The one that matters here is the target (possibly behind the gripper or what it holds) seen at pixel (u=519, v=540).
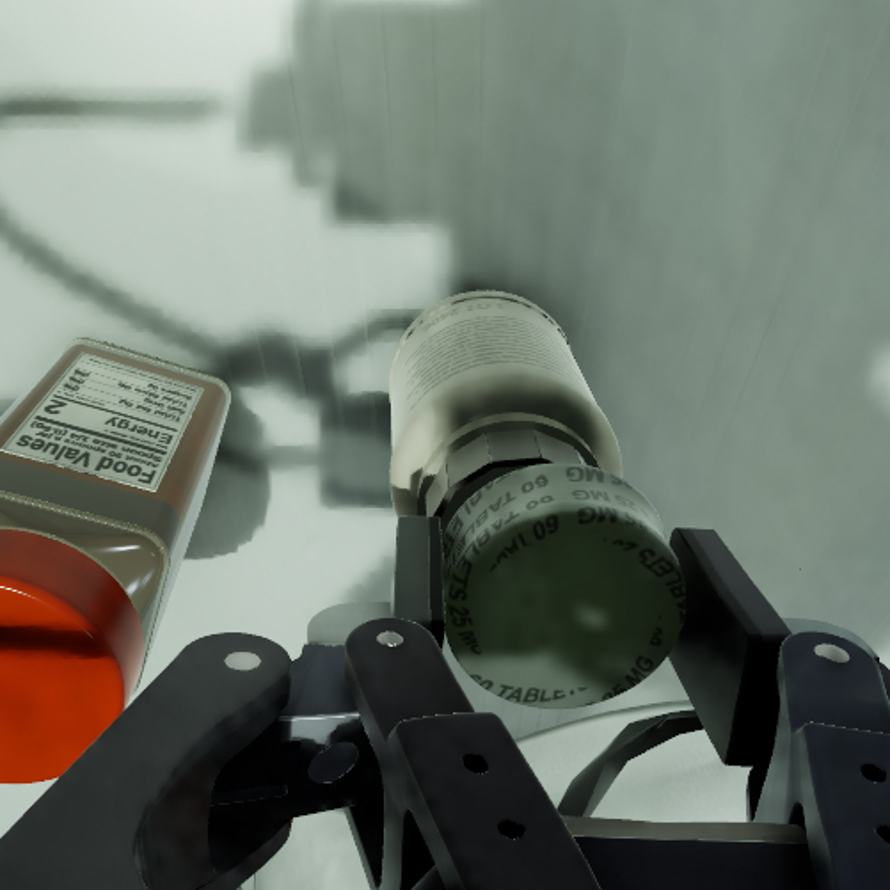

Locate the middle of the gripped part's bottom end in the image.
(551, 565)
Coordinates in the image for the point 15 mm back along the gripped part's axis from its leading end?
(565, 616)
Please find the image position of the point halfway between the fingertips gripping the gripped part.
(548, 566)
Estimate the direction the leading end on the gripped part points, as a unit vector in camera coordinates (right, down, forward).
[0.00, -0.46, 0.89]
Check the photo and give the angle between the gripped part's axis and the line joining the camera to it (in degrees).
33°
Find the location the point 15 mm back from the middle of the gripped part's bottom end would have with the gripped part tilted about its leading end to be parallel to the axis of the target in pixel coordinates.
(566, 616)
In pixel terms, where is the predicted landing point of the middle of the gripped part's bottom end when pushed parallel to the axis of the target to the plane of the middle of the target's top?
(543, 535)
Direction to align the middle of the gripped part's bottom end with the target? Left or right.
left
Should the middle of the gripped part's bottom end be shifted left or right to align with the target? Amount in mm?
left, 4 mm
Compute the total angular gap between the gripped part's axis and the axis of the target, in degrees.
1°
